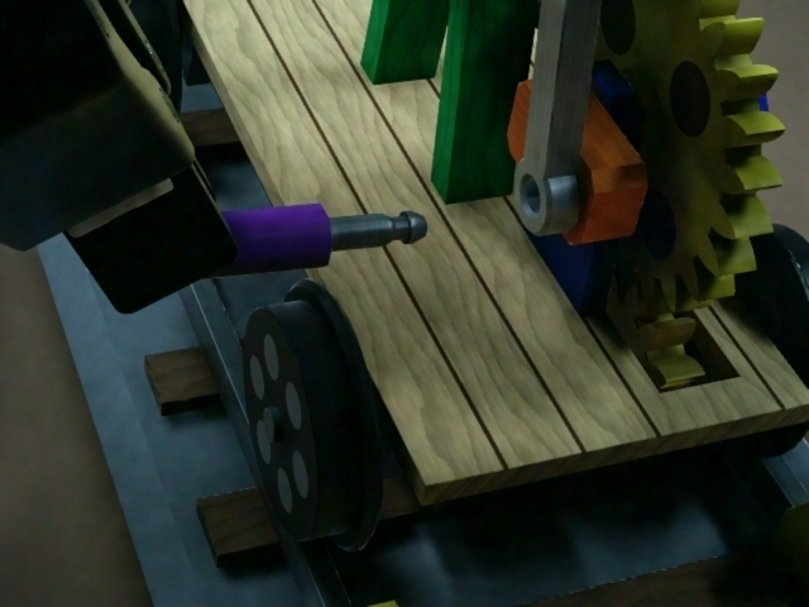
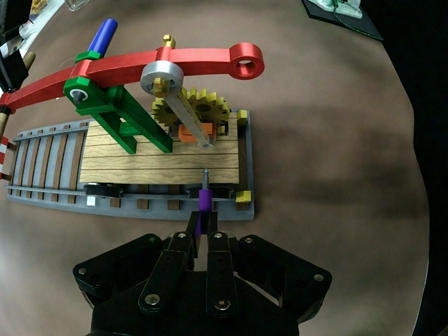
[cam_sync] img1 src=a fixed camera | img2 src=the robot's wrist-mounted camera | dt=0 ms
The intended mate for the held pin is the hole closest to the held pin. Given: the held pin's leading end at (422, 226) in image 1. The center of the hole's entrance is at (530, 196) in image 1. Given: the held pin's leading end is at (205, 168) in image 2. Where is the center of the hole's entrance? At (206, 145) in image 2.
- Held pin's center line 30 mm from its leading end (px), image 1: (265, 240)
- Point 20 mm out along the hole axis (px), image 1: (429, 212)
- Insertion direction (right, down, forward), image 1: [0.93, -0.17, 0.34]
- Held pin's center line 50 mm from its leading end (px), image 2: (205, 225)
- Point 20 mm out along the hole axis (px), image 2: (205, 167)
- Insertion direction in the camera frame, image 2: [-0.01, -0.97, 0.22]
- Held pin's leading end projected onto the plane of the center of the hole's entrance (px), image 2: (206, 146)
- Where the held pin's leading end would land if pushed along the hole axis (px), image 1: (527, 208)
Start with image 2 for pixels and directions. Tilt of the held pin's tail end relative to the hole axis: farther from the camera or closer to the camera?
Closer
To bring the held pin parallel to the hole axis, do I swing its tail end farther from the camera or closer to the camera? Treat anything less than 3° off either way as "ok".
Farther
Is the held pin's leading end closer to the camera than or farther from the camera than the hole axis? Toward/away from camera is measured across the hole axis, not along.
Farther
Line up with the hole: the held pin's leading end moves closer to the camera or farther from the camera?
Closer
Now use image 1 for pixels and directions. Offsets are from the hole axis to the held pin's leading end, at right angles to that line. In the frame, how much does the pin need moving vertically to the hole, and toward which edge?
2.2 mm, toward the top edge
